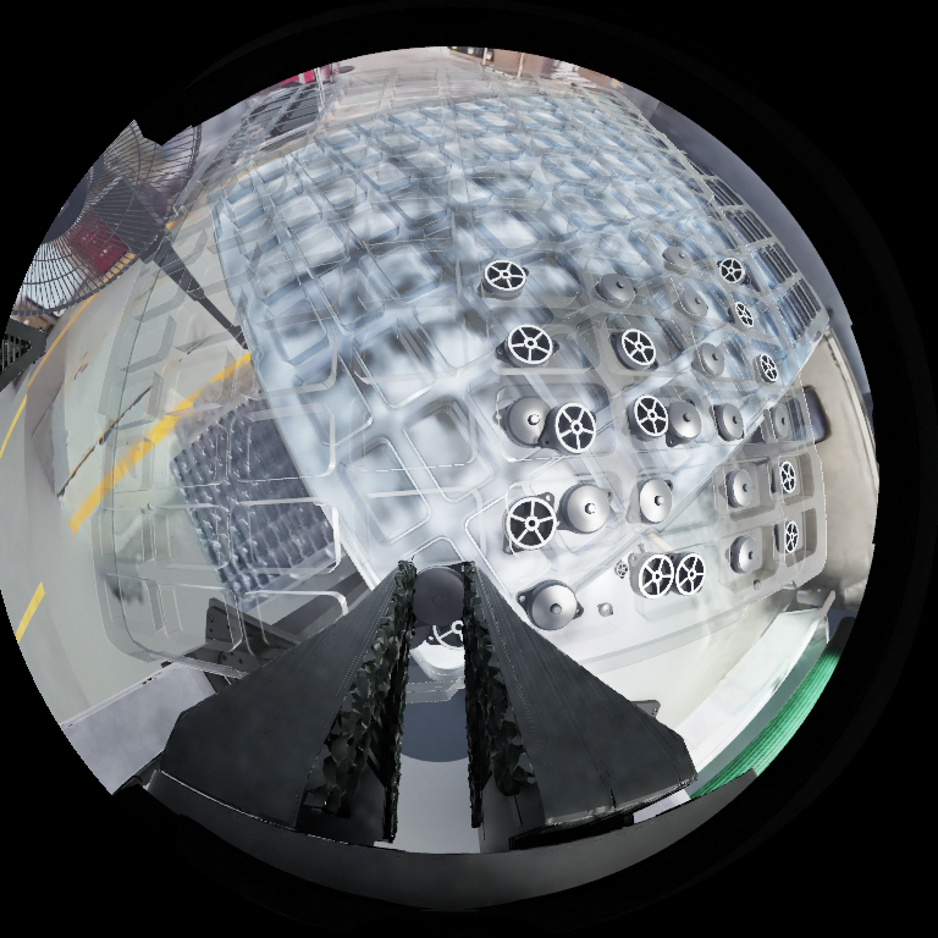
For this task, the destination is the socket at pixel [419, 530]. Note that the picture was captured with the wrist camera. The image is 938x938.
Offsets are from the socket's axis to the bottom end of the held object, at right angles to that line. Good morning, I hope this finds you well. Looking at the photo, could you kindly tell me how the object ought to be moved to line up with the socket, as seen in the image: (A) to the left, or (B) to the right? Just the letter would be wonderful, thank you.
A

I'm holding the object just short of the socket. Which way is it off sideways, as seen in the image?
Right.

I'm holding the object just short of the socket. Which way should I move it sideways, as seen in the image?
Left.

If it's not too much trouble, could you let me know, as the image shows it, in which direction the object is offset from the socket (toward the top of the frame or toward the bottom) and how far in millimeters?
Toward the bottom of the frame, 20.0 mm

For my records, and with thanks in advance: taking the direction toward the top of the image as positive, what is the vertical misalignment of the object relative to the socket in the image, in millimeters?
-20.0 mm
